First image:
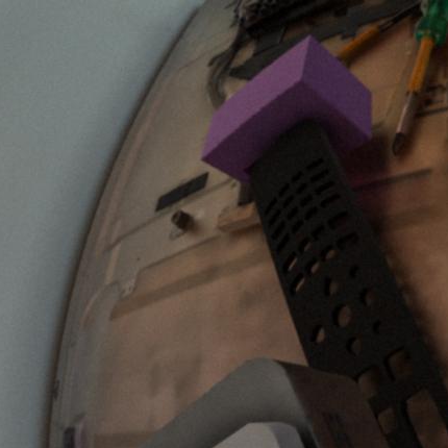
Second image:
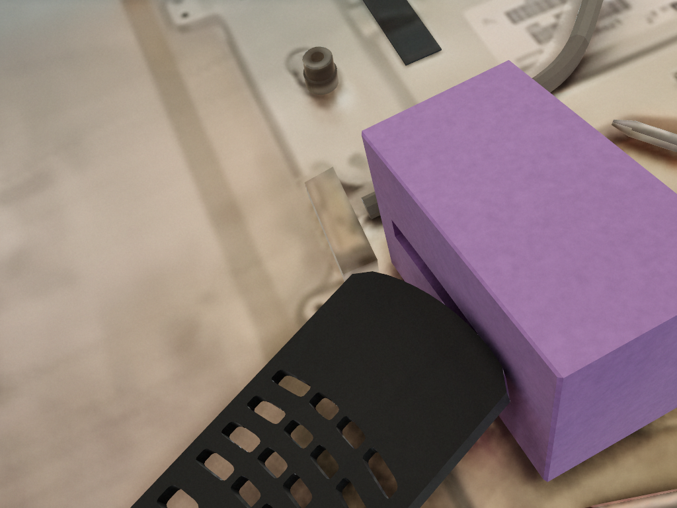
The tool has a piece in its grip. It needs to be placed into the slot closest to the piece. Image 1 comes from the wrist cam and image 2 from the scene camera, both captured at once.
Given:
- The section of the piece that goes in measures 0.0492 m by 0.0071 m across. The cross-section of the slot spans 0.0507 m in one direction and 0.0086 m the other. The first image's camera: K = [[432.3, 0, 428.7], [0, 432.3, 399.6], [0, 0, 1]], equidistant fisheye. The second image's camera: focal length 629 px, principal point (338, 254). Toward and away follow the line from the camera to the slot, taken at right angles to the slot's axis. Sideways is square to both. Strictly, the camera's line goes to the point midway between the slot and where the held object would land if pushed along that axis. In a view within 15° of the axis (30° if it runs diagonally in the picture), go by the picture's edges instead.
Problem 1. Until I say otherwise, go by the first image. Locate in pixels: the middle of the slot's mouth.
(276, 152)
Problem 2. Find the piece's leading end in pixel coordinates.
(279, 143)
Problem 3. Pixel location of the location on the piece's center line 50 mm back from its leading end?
(302, 205)
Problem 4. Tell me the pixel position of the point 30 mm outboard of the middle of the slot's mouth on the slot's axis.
(270, 192)
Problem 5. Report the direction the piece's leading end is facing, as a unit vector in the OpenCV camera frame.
[-0.40, -0.89, 0.19]
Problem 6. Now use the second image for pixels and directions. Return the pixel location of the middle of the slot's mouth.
(439, 289)
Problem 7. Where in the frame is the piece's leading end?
(444, 309)
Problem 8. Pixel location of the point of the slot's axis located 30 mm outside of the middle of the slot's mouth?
(335, 344)
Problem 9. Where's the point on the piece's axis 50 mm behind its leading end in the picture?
(299, 470)
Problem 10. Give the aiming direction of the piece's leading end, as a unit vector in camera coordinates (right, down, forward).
[0.68, -0.71, 0.17]
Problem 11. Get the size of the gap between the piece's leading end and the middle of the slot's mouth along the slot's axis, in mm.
3 mm
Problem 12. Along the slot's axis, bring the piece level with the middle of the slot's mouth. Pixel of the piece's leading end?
(457, 302)
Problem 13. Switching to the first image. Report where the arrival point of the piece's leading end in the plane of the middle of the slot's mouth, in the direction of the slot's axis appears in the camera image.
(280, 139)
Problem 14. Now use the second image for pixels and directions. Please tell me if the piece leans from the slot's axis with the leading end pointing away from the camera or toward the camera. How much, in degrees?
away, 1°
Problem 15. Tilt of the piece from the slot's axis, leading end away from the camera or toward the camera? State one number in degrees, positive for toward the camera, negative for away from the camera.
-1
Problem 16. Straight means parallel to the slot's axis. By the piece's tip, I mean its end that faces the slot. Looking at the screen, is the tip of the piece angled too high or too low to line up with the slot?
Too high
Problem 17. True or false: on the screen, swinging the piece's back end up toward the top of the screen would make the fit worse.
False
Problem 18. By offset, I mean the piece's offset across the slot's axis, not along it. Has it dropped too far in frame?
Yes
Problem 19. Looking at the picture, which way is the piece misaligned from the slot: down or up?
Down
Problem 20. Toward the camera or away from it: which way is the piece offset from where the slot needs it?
Toward
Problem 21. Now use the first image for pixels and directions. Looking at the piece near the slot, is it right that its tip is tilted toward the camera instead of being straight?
No
